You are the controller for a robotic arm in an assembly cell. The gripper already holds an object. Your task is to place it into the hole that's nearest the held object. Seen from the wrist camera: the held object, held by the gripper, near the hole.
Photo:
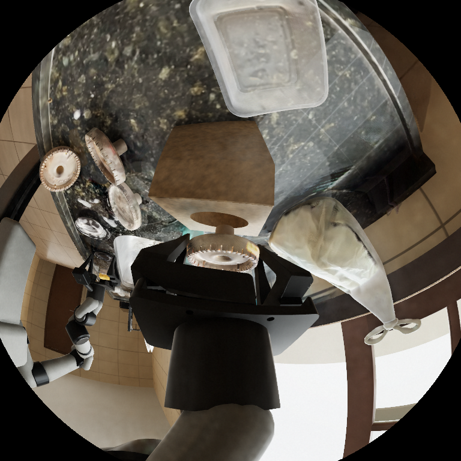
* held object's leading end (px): (225, 228)
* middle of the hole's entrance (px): (219, 221)
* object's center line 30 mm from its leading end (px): (222, 256)
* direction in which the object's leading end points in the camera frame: [0.06, -0.87, 0.49]
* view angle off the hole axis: 76 deg
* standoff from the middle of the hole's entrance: 7.2 mm
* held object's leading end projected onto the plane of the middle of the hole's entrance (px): (225, 222)
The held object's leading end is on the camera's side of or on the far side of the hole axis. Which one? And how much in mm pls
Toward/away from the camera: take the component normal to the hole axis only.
Unclear from this view: probably between 2.0 mm to the camera's side and 16.0 mm to the far side. A closer look or another angle would help.
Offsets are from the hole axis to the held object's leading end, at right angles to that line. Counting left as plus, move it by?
7.1 mm
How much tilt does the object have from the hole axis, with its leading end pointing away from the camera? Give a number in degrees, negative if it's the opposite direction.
18
